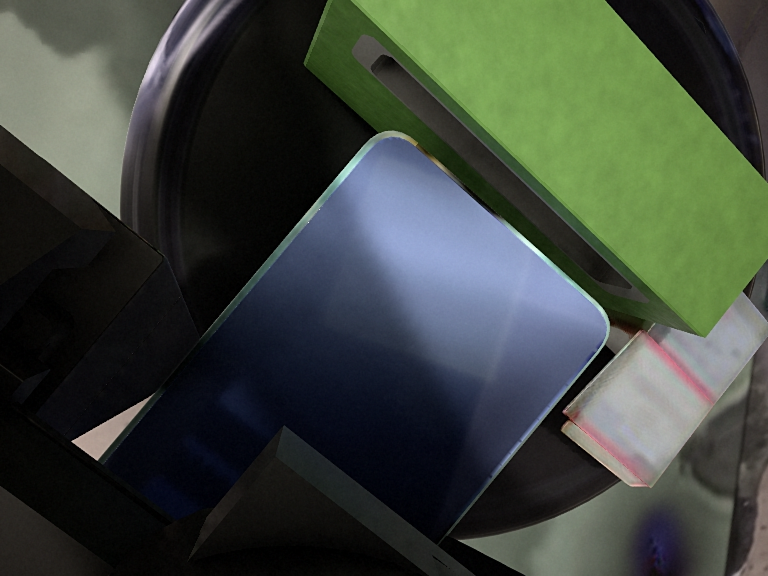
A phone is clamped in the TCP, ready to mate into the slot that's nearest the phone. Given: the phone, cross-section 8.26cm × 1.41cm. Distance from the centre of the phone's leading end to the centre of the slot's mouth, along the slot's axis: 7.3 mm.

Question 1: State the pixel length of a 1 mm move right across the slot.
3.9

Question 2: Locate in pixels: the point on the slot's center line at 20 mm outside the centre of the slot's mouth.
(456, 241)

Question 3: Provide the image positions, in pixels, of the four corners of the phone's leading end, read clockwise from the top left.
(401, 124), (615, 315), (593, 310), (395, 134)

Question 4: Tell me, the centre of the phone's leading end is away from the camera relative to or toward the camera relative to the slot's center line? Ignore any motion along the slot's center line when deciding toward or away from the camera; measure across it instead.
Away

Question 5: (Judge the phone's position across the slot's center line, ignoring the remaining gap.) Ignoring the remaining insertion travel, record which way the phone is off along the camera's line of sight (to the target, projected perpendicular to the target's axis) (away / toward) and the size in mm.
Away, 6.5 mm

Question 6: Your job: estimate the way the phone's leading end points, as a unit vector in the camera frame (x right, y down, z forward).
[0.64, -0.77, 0.02]

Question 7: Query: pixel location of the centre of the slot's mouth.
(504, 181)

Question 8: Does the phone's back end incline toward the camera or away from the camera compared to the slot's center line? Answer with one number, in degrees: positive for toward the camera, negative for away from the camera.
0

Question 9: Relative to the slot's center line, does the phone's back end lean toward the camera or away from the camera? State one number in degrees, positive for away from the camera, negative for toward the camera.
0

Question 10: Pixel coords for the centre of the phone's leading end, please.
(503, 224)

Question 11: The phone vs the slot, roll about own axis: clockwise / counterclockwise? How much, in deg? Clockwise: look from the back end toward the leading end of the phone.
Counterclockwise, 8°

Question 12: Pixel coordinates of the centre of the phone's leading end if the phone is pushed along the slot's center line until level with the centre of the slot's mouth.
(520, 202)

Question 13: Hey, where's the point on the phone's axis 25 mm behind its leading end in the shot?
(443, 295)

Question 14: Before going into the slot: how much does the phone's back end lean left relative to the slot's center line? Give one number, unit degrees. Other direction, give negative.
1

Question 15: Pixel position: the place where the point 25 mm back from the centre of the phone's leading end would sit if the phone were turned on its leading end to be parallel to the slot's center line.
(445, 296)
